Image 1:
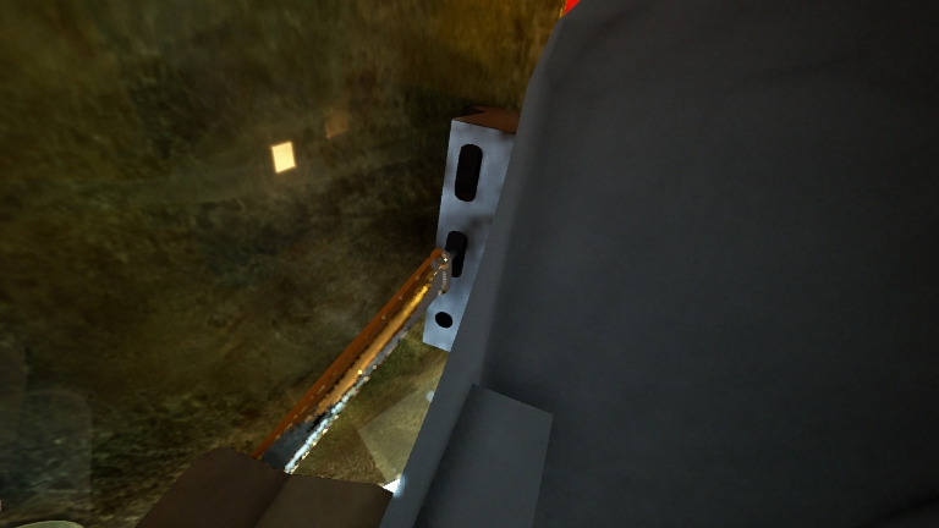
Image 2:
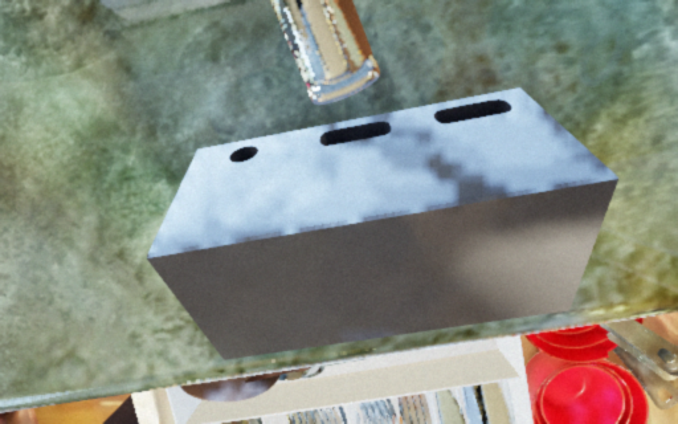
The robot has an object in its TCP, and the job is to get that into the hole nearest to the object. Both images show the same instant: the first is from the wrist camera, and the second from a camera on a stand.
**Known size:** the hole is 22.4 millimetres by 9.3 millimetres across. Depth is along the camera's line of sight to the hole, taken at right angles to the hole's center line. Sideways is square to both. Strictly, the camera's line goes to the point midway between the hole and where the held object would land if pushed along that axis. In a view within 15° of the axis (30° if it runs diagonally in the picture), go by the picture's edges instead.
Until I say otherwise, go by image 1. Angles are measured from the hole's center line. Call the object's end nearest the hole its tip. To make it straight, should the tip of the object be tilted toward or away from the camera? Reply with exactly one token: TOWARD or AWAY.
AWAY
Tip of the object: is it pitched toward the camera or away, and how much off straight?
Toward, 13.5°
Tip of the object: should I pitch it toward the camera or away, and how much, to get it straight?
Away, 13.5°
